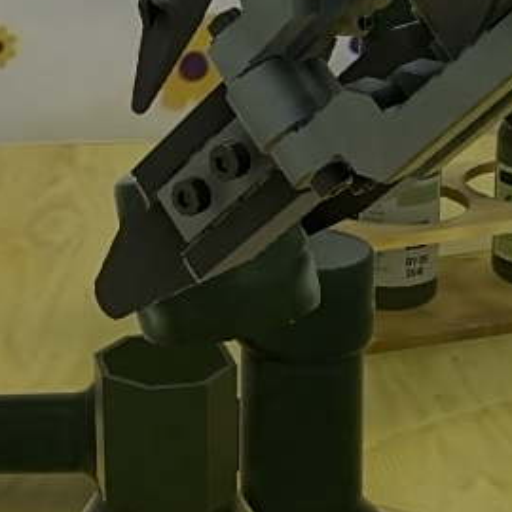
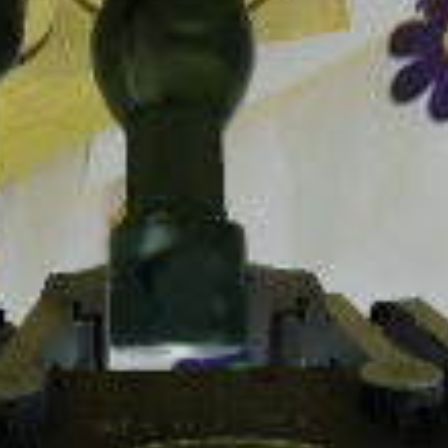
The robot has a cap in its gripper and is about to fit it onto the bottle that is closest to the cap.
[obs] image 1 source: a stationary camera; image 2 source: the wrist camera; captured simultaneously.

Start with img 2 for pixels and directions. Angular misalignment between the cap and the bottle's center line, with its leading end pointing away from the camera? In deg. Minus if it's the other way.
-15

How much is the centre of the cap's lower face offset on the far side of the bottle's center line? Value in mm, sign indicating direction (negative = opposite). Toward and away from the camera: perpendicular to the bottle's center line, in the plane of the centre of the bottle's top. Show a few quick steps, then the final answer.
Img 2: leading end at (177, 227), bottle at (177, 220)
Img 1: leading end at (232, 323), bottle at (164, 359)
Let g be the gap along the axis, d the offset away from img 2's camera, and s the offset to the right in img 2
s ≈ -0.2 mm
In img 2 it looks 1.8 mm out along the axis: 0.87 g + 0.5 d = 1.8
In img 1 it looks 12.0 mm across the axis (right is positive): -0.77 d - 0.64 s = 12.0
Solving: g = 10.9 mm, d = -15.4 mm
Answer: -15.4

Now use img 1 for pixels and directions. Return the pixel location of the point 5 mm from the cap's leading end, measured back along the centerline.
(226, 295)

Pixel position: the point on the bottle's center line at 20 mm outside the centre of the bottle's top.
(162, 255)

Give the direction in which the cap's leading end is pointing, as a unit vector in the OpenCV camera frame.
[0.22, 0.97, 0.06]

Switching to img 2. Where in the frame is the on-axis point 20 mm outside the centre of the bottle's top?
(179, 292)

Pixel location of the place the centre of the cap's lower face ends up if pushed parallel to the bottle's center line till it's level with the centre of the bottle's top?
(176, 187)

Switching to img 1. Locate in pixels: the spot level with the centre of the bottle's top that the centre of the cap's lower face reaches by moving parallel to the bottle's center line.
(233, 381)

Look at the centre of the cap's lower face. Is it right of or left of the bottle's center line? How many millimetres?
Right, 12.2 mm

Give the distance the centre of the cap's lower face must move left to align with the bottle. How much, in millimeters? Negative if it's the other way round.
12.2
